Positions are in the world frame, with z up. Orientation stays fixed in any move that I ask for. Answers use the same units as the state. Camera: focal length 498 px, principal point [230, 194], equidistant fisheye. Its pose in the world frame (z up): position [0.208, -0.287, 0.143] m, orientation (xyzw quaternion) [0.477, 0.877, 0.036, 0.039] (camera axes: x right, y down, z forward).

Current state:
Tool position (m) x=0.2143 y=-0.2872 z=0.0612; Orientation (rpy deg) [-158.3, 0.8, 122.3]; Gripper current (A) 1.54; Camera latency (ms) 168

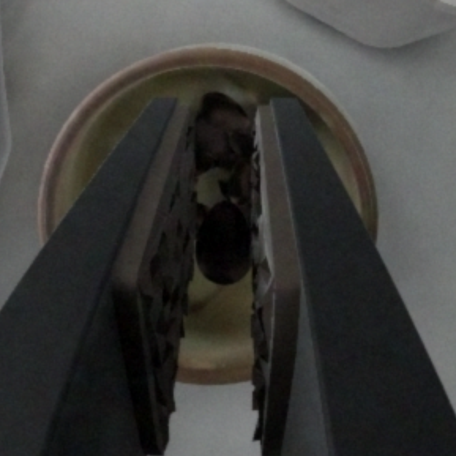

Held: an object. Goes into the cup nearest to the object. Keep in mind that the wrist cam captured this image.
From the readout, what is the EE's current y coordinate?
-0.2872 m
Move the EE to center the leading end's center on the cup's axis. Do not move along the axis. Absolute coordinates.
x=0.2147 y=-0.2920 z=0.0612
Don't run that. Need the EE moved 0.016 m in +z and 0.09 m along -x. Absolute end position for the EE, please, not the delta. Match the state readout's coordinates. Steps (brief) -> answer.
Now at x=0.2143 y=-0.2872 z=0.0612
Move by x=-0.0900 y=0.0000 z=0.0160
x: 0.2143 - 0.0900 = 0.1243
y: -0.2872 + 0.0000 = -0.2872
z: 0.0612 + 0.0160 = 0.0772
=> x=0.1243 y=-0.2872 z=0.0772
